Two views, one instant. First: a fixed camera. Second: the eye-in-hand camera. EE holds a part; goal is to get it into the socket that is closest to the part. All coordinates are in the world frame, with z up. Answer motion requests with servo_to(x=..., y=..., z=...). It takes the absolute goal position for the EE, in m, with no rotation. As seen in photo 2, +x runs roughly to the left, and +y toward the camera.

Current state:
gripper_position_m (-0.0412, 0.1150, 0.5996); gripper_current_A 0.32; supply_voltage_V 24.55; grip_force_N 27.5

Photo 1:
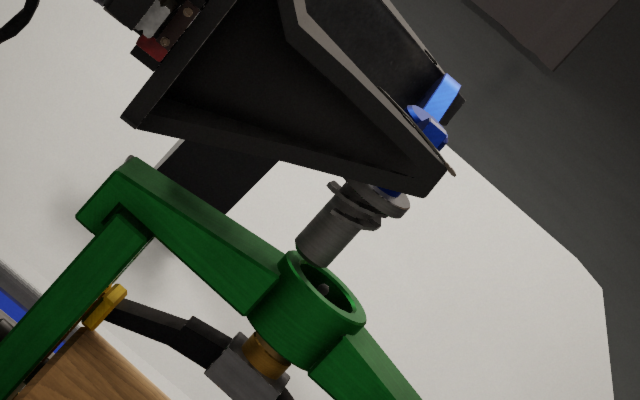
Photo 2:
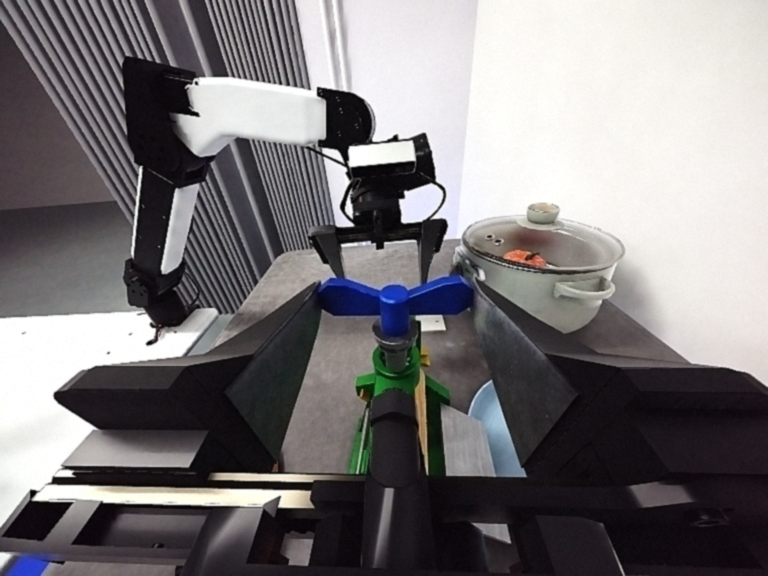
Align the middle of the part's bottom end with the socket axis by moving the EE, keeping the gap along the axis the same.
servo_to(x=-0.0417, y=0.1050, z=0.5996)
